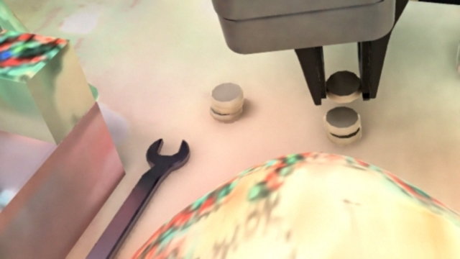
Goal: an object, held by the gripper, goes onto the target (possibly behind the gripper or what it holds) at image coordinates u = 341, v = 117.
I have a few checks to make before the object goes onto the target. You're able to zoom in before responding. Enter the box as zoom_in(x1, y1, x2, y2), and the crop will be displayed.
zoom_in(280, 60, 380, 160)
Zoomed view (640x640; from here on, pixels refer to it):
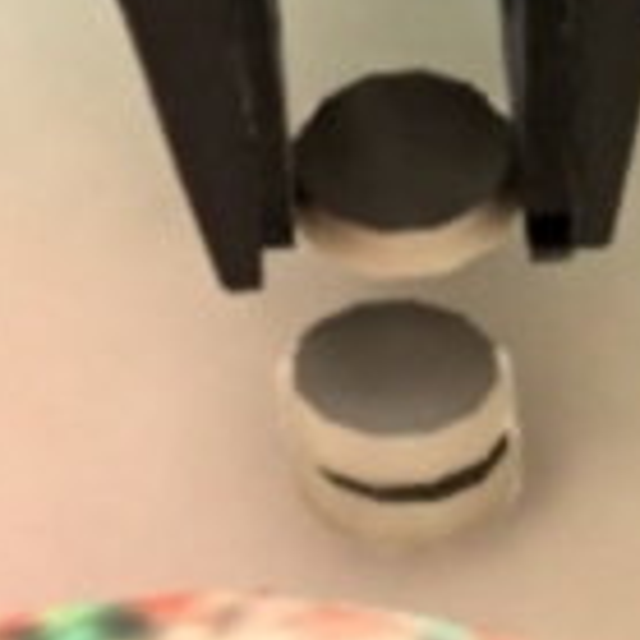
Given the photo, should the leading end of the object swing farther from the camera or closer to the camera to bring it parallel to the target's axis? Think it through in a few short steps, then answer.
Leading end at (405, 192)
10 mm back along its center line: (399, 96)
If it were straight, that would be at (406, 76)
The difference has a component of 18.3 px closer to the camera
At about 9.42 px/mm, that's 18.3 / 9.42 = 1.9 mm
Its tail end leans asin(1.9 / 10) = 11° that way, so its leading end points farther from the camera
=> Closer
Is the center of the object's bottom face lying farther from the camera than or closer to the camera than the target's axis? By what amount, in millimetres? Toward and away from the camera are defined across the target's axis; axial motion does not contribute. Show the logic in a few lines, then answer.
Leading end at (405, 192), target at (394, 367)
Gap along the axis ≈ 12.5 mm
Pushed straight on, it lands at (403, 329)
Its miss has a component of 37.7 px farther from the camera
Scale that way ≈ 9.62 px/mm
Offset = 37.7 / 9.62 = 3.9 mm
=> Farther, 3.9 mm
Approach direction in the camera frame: [0.14, 0.72, 0.68]
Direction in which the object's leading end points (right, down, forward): [0.21, 0.57, 0.79]
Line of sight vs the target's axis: 47°
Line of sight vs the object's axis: 39°
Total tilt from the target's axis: 12°
